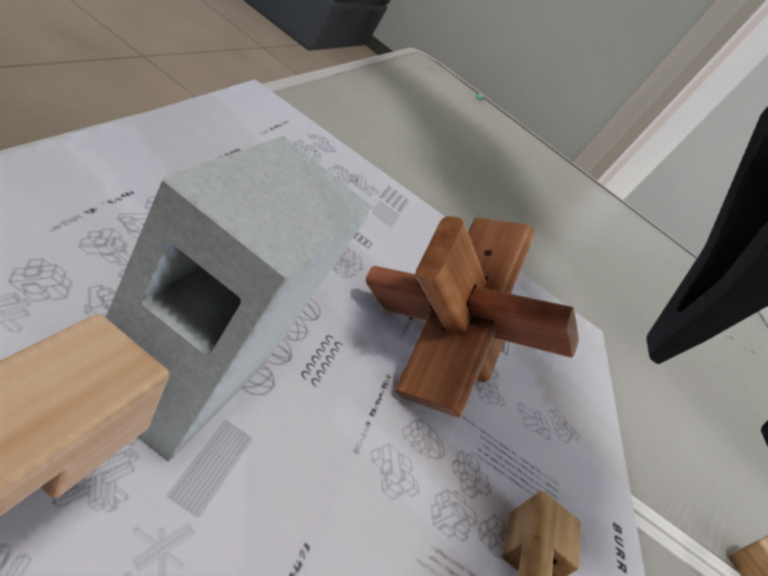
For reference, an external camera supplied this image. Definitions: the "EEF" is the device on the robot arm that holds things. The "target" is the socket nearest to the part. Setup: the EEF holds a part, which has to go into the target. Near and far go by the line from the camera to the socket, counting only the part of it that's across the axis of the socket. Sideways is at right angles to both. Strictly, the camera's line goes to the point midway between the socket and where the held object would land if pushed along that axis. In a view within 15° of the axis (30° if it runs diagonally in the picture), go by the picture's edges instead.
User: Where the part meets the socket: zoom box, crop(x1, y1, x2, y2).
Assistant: crop(0, 200, 370, 570)
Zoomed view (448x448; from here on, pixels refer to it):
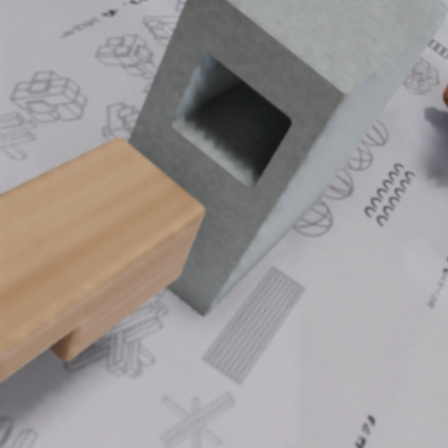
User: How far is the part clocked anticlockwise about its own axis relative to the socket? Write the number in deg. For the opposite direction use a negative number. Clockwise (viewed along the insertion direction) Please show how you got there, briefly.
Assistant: Across its leading end, its midline runs from (110, 171) to (195, 243)
Matched to the socket, that would run from (111, 168) to (194, 246)
So it's rolled about 4° anticlockwise
So: 4
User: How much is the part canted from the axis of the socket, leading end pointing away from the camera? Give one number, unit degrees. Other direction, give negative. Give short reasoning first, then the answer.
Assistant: Leading end at (152, 207)
20 mm back along its center line: (34, 280)
If it were straight, that would be at (44, 285)
The difference has a component of 5.0 px further from the camera
At about 3.94 px/mm, that's 5.0 / 3.94 = 1.3 mm
Its back end leans asin(1.3 / 20) = 4° that way, so its leading end points nearer to the camera
So: -4
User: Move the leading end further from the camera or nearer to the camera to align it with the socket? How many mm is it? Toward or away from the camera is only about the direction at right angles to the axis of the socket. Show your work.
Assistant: Leading end at (152, 207), socket at (229, 123)
Gap along the axis ≈ 20.9 mm
Pushed straight in, it lands at (233, 147)
Its miss has a component of 11.5 px further from the camera
Scale that way ≈ 3.83 px/mm
Offset = 11.5 / 3.83 = 3.0 mm
So: 3.0 mm nearer
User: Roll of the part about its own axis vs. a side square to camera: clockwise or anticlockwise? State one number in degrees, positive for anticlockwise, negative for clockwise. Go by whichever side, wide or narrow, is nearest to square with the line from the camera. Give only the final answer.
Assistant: 25
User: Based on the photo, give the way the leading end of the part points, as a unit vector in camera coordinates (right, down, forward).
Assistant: [0.41, -0.38, 0.83]
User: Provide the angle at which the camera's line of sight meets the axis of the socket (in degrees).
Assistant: 47
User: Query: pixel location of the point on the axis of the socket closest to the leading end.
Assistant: (145, 179)
